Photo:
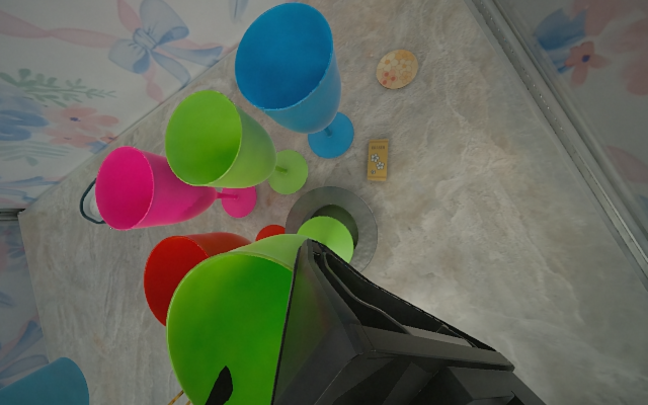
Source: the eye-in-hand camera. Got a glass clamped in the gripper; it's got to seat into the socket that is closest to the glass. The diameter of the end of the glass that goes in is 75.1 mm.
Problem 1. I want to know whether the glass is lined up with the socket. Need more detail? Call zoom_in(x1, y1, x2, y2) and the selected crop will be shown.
zoom_in(120, 135, 390, 405)
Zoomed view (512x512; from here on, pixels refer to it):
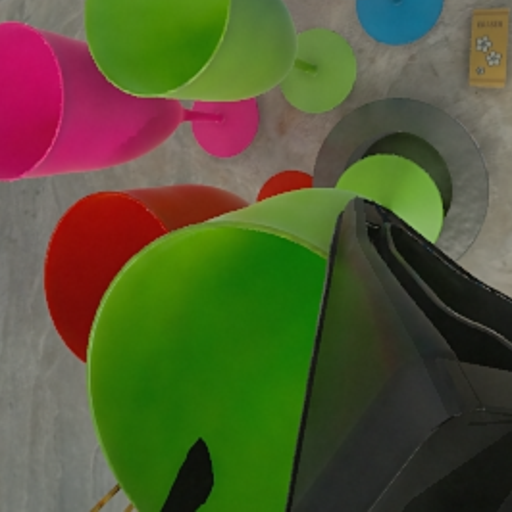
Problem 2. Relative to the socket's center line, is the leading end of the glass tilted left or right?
Left
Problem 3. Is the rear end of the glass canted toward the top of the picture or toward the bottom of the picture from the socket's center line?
Down
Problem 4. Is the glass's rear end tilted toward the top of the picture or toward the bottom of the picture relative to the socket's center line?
Down
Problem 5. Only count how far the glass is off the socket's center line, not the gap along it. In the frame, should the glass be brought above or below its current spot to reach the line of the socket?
Above
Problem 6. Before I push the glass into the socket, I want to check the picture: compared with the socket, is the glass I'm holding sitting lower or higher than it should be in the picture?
lower
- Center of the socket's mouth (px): (394, 188)
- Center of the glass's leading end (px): (385, 210)
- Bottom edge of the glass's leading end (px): (386, 266)
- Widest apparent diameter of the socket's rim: 115 px
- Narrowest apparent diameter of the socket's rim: 109 px
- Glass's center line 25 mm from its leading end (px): (377, 221)
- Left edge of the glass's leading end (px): (331, 208)
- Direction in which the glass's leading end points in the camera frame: [0.19, -0.05, 0.98]
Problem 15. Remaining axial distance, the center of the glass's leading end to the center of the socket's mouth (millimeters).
Hard to tell at this size: about 16 to 43 mm. A closer look would settle it.
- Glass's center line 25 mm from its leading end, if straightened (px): (374, 218)
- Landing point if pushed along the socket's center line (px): (393, 205)
